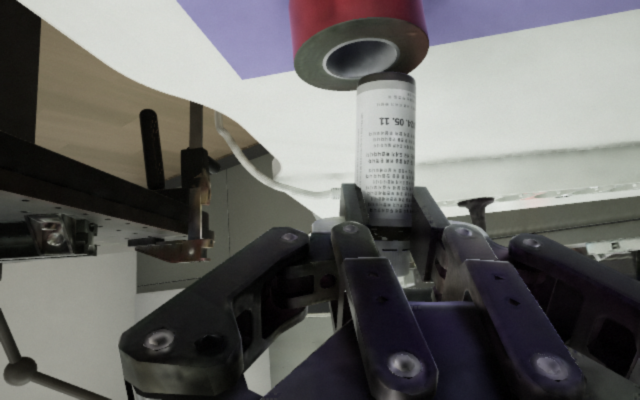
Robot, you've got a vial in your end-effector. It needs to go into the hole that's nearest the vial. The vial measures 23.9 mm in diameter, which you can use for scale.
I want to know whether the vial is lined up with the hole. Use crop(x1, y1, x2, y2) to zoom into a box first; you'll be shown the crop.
crop(190, 0, 530, 340)
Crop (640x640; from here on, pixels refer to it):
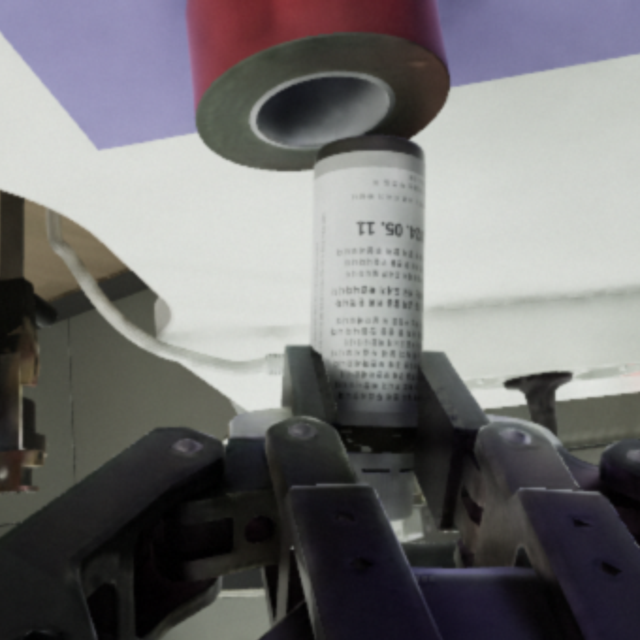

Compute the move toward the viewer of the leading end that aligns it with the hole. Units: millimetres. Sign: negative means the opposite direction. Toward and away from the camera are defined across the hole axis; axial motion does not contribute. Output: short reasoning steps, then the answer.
Leading end at (369, 151), hole at (322, 114)
Gap along the axis ≈ 4.2 mm
Pushed straight in, it lands at (367, 133)
Its miss has a component of 26.7 px away from the viewer
Scale that way ≈ 2.33 px/mm
Offset = 26.7 / 2.33 = 11.5 mm
Answer: 11.5

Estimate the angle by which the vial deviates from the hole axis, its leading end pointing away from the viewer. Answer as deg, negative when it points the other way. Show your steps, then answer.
If it were straight, the vial would be seen about 64° from end-on
It's seen about 71° from end-on
Its rear end leans 71 - 64 = 7° away from the viewer, so its leading end points toward the viewer
Answer: -7
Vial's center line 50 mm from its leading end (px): (364, 382)
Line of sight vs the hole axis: 61°
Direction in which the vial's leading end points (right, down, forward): [0.03, -1.00, 0.04]
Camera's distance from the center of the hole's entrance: 16.9 cm
